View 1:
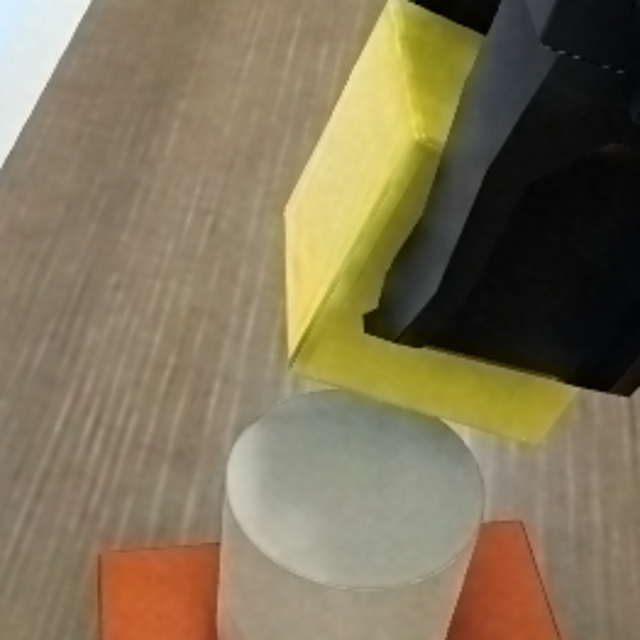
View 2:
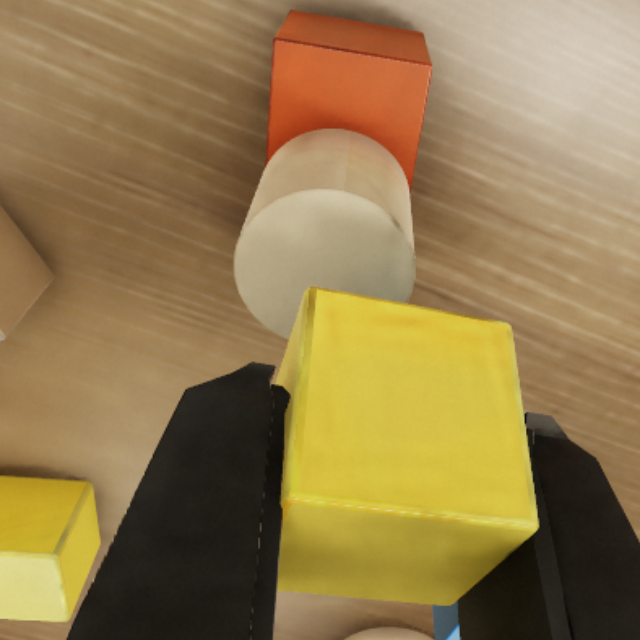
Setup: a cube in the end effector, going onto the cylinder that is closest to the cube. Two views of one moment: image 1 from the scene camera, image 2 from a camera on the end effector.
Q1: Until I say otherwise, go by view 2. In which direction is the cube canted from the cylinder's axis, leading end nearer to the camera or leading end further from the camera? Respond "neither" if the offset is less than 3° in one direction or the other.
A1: nearer
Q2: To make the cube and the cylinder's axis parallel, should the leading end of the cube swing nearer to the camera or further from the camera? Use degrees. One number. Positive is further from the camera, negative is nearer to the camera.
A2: +18
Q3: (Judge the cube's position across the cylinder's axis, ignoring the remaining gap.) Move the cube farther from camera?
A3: No
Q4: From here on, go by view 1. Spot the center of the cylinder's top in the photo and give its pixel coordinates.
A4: [358, 480]
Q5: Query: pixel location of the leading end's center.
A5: [405, 325]
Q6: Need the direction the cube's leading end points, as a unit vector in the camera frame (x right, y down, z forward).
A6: [-0.46, 0.68, 0.57]
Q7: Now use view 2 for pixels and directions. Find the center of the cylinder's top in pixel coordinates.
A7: [325, 274]
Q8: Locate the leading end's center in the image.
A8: [383, 361]
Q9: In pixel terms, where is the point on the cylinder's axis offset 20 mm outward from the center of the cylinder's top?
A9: [316, 346]
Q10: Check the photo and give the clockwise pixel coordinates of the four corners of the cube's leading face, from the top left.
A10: [306, 281], [514, 321], [442, 423], [269, 397]
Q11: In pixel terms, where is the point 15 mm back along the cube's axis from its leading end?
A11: [383, 454]
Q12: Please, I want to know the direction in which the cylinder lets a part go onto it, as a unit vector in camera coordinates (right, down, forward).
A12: [-0.02, -0.49, 0.87]
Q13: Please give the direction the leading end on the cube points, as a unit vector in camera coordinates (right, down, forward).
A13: [0.00, -0.74, 0.68]
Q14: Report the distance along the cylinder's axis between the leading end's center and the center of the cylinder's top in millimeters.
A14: 14.3 mm
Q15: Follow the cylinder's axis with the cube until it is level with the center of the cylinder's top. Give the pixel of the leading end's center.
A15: [382, 309]
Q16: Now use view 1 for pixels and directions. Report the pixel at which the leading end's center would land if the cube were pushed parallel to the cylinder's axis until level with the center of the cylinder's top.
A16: [388, 411]
